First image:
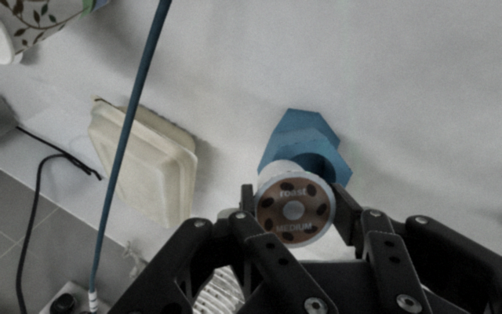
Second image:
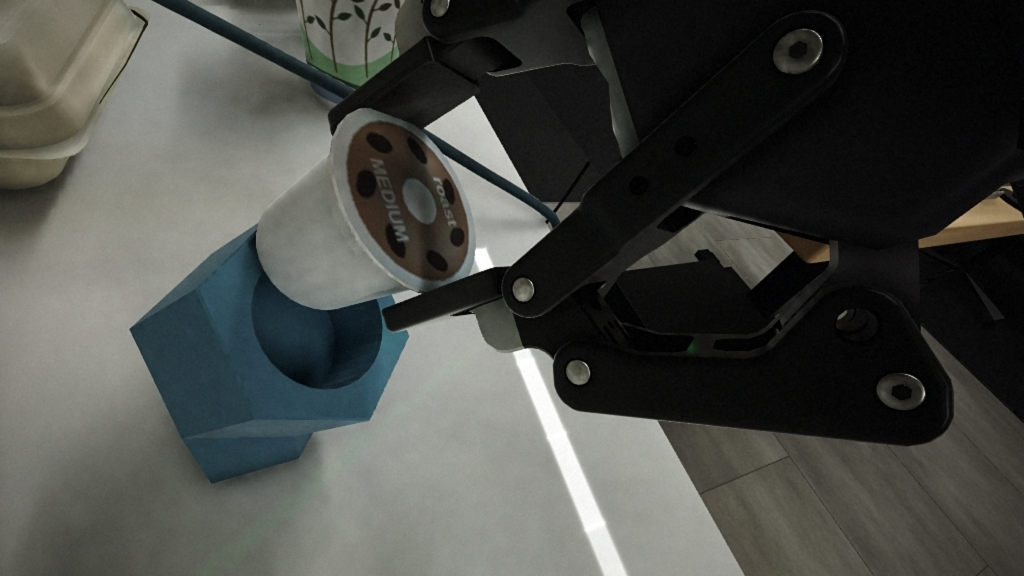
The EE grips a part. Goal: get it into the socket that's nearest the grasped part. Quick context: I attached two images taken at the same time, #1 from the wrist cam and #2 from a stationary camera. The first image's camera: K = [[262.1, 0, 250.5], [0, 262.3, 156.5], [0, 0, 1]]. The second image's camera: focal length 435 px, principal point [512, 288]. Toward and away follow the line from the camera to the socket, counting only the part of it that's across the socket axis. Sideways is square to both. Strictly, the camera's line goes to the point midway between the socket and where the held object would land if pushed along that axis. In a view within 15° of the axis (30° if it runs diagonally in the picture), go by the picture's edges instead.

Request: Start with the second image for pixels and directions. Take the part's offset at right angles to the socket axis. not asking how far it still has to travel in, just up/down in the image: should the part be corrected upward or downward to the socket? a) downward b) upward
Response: a
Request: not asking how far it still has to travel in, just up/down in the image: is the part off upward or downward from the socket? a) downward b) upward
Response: b
